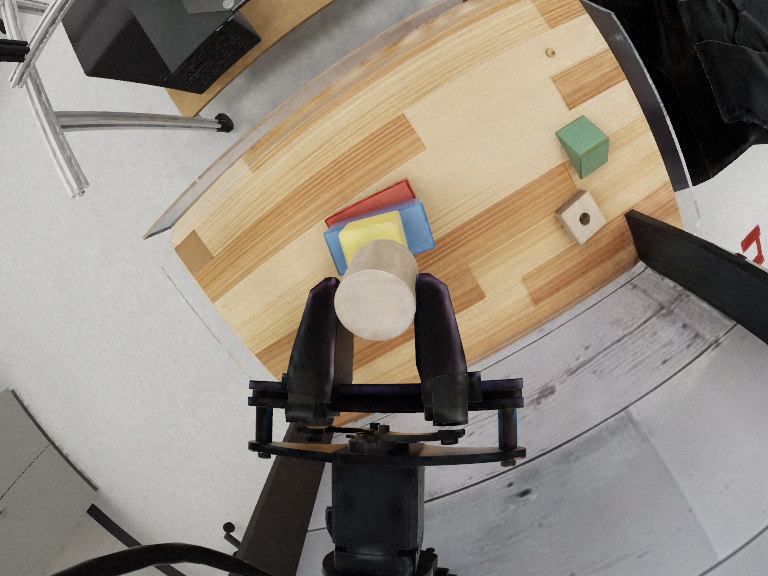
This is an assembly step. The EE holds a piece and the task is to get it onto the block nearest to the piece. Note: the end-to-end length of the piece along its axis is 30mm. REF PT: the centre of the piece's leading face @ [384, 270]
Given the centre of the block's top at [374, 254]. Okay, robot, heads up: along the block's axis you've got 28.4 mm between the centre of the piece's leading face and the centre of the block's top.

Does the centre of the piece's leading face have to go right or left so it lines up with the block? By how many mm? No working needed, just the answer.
6.6 mm left
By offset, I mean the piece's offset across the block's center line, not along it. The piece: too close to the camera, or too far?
Too close
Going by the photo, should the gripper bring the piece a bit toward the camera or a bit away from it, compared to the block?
A bit away from the camera, 2.9 mm.
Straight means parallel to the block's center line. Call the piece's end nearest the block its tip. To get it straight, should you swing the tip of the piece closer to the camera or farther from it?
farther
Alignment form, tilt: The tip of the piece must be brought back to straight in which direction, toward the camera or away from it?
The tip must be brought back 7° away from the camera.
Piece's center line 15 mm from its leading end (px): [379, 287]
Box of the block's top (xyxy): [337, 219, 410, 287]
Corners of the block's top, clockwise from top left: [337, 234], [396, 219], [410, 274], [353, 287]
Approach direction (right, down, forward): [0.07, -0.36, 0.93]
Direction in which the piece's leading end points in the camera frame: [0.12, -0.46, 0.88]
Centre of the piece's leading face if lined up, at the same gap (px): [367, 272]
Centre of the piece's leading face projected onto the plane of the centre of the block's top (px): [388, 252]
